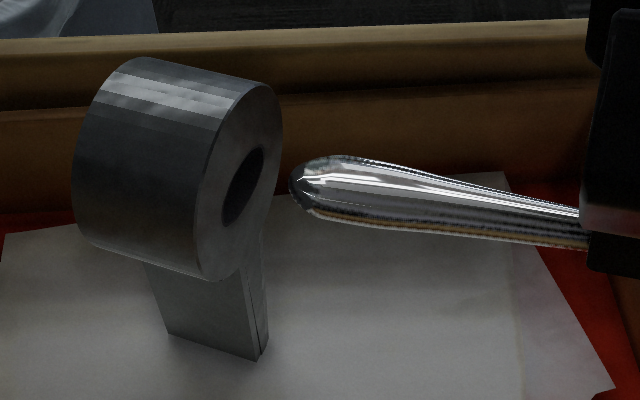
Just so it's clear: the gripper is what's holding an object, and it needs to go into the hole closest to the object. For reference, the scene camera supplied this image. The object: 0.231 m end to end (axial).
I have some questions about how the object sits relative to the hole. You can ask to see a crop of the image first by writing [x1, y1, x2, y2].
[150, 10, 540, 400]
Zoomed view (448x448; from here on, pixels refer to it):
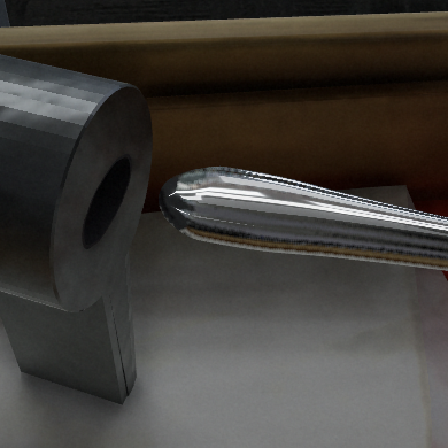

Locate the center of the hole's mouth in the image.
(107,200)

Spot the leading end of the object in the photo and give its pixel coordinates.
(160,193)

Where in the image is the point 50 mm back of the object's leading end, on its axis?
(371,234)

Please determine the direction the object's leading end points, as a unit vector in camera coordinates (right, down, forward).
[-0.93, -0.19, 0.32]

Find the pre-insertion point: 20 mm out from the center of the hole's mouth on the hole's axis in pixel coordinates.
(186,220)

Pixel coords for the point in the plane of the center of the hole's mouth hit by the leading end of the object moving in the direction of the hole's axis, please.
(113,181)

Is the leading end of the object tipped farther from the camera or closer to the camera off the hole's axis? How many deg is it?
farther, 4.1°

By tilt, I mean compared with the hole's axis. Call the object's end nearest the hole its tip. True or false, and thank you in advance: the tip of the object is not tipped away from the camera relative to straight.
False

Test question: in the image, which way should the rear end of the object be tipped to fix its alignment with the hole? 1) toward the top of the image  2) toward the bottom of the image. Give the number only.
2

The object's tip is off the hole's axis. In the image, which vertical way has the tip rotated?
Down

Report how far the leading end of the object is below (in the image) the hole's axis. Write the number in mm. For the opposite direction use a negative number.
-4.7

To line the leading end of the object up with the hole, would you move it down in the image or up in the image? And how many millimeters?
down, 4.7 mm
